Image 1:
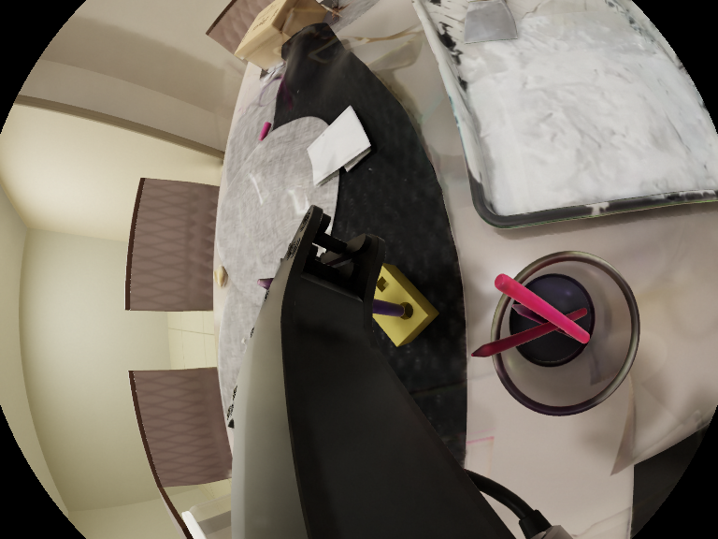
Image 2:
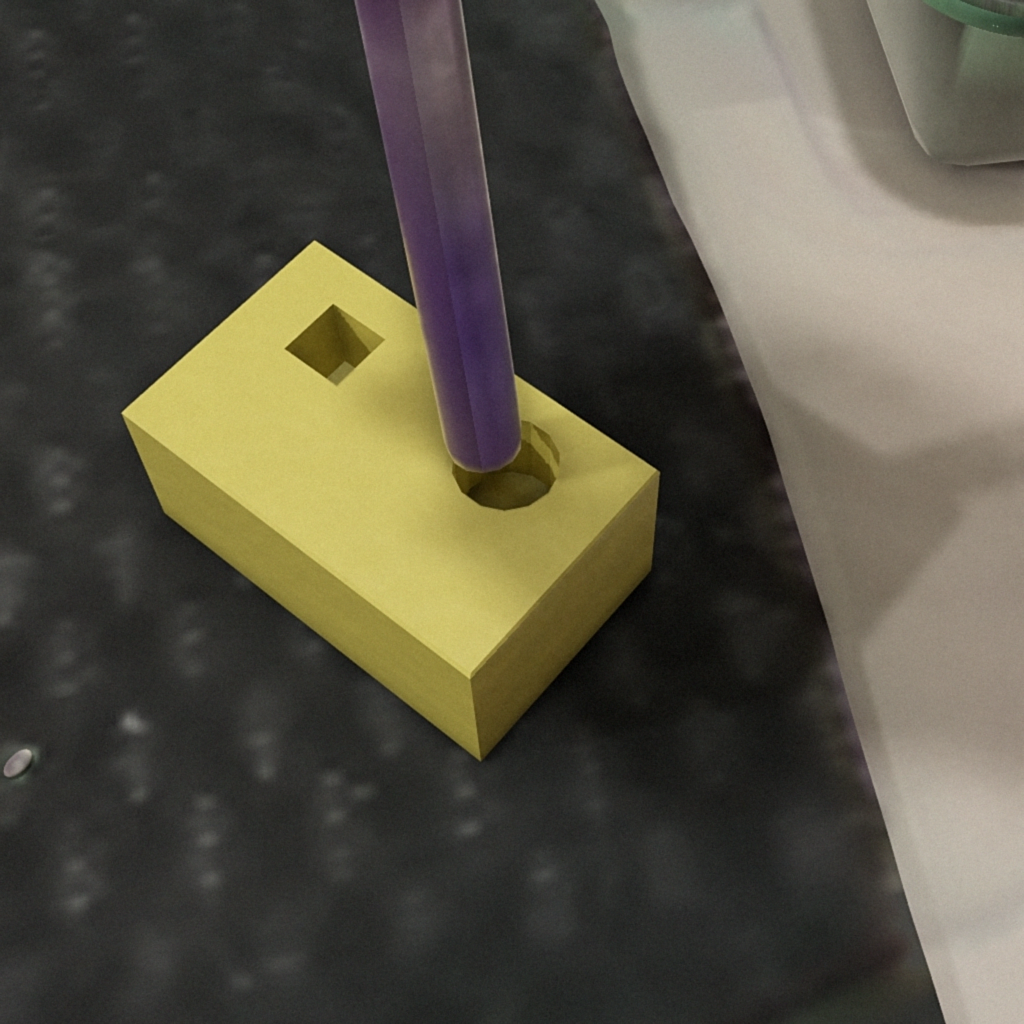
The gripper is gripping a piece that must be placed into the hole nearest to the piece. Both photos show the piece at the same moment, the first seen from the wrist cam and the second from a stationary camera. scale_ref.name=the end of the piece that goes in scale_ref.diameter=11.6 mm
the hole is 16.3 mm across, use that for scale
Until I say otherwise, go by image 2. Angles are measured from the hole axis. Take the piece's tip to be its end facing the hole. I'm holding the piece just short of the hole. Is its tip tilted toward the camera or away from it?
Toward the camera.

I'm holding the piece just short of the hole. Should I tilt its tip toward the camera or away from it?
Away from the camera.

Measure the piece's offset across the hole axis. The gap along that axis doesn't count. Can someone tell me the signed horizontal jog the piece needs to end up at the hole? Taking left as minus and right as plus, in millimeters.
+2.9 mm

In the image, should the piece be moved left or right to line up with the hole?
Right

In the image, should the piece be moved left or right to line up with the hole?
Right

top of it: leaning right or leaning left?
left

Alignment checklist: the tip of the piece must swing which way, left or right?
left

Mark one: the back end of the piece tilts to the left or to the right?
left
